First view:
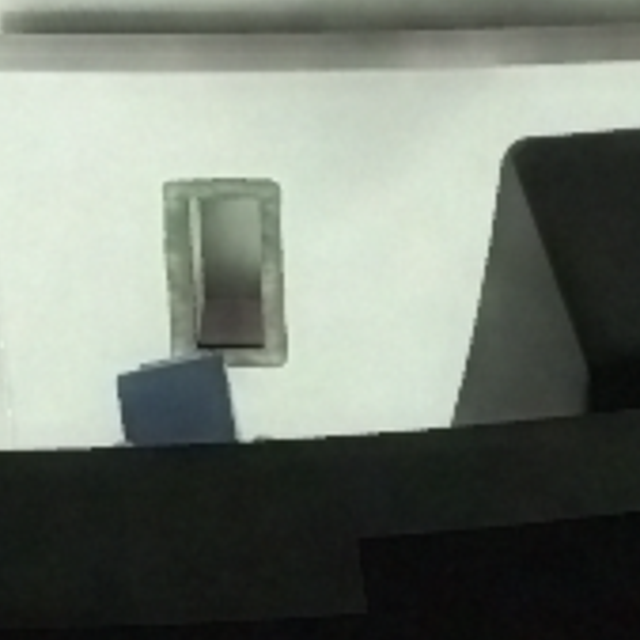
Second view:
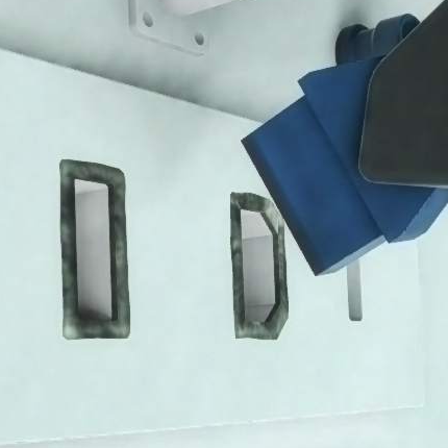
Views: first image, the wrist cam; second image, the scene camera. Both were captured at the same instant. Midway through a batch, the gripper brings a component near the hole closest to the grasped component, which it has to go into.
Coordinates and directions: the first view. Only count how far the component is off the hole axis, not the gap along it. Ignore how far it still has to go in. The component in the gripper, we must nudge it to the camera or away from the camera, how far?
Away from the camera, 1 mm.
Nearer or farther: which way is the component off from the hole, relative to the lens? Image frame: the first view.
Nearer
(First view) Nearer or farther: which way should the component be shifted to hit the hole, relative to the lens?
Farther
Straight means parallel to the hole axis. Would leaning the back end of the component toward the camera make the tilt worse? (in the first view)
Yes
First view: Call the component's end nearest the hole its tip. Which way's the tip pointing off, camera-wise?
Away from the camera.
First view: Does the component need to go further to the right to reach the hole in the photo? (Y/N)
Y
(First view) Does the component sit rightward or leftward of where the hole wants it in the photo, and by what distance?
Leftward, 1 mm
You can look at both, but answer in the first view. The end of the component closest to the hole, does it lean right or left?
It leans left.
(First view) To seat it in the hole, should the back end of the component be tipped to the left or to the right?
left
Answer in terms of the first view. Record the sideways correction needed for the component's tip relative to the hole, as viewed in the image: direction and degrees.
Right, 2°
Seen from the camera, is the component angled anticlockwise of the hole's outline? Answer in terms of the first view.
Yes
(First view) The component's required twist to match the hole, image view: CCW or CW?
CW
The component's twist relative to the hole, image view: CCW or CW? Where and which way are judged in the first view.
CCW
